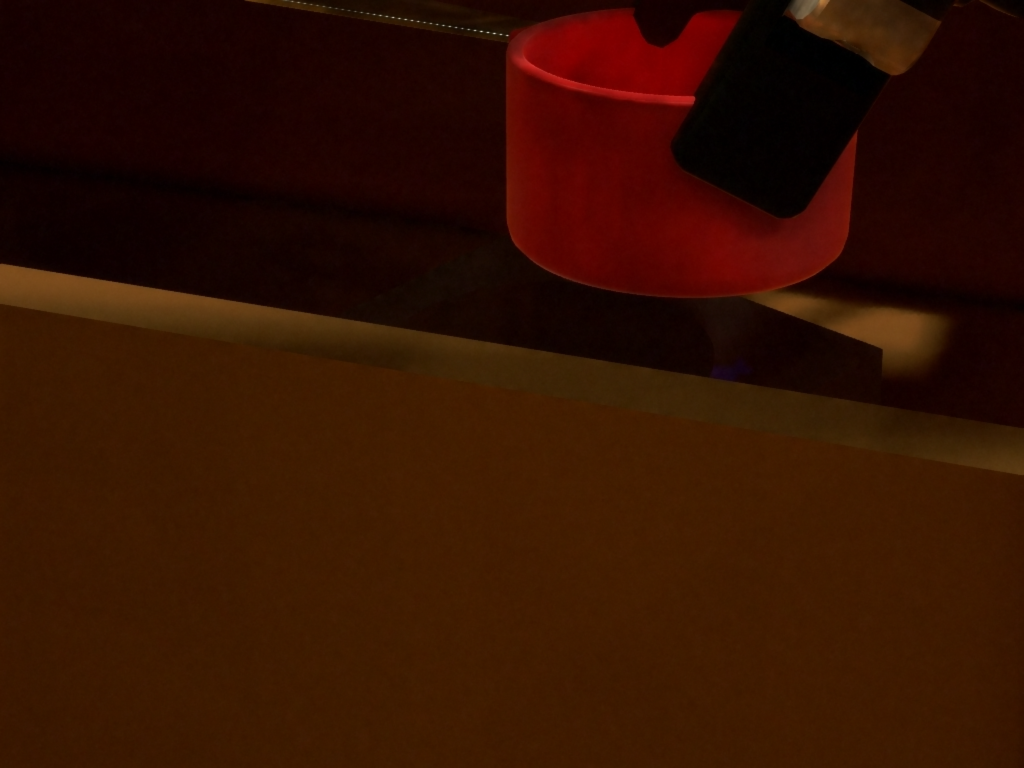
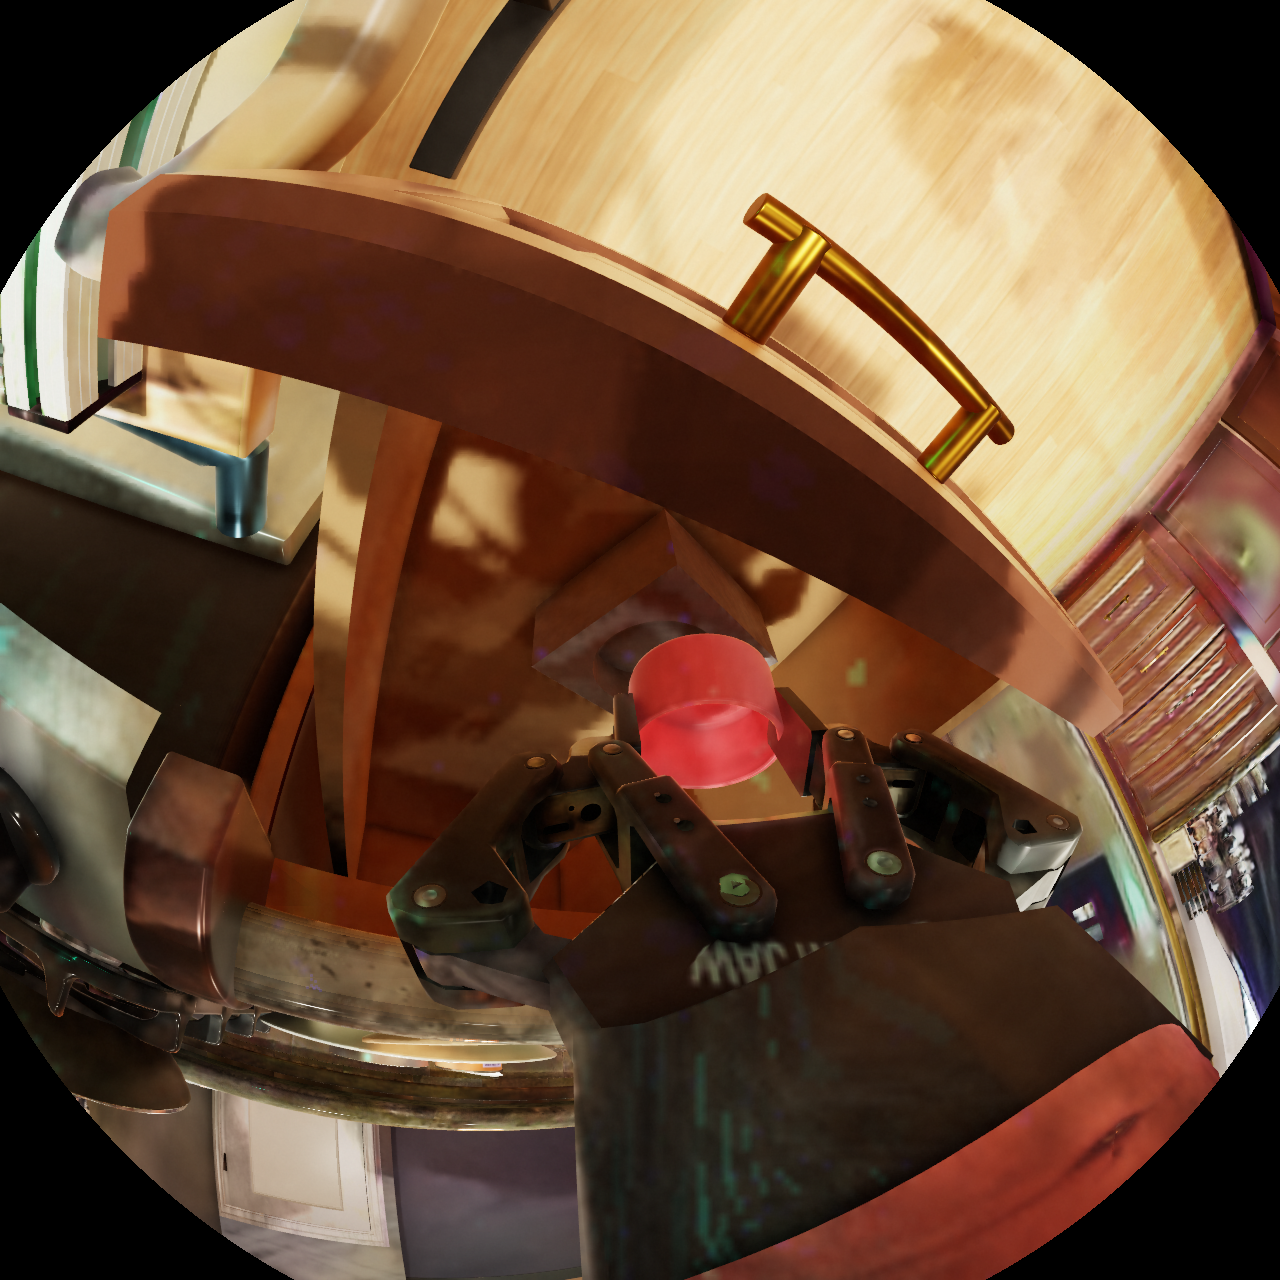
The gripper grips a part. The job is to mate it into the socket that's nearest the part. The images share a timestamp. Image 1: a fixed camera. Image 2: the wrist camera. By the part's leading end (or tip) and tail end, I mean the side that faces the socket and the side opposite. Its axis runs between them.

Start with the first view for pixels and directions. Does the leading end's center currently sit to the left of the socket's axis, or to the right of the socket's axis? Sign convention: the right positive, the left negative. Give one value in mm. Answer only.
21.1
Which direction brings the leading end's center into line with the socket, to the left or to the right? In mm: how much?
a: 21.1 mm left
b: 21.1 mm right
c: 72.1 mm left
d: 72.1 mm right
a
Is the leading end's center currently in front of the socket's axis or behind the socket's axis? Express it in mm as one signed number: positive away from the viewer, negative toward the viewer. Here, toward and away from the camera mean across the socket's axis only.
-10.3
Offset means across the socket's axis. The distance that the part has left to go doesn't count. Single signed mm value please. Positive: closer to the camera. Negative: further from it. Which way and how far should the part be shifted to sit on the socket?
-10.3
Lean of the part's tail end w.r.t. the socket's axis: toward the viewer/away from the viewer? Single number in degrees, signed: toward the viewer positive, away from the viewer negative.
-5.8
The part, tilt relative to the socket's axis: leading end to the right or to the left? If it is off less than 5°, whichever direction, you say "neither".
neither
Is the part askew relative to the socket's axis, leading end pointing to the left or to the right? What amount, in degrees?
2.6° left
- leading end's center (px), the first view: (676, 245)
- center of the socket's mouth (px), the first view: (545, 356)
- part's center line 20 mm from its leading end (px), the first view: (681, 121)
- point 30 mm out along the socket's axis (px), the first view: (540, 188)
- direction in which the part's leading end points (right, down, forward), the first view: [-0.01, 0.92, 0.39]
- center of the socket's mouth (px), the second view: (657, 666)
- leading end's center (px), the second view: (700, 680)
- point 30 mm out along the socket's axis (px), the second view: (665, 724)
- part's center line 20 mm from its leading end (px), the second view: (704, 723)
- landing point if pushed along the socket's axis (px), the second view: (690, 633)
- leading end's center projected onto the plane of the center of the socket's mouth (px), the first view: (676, 383)
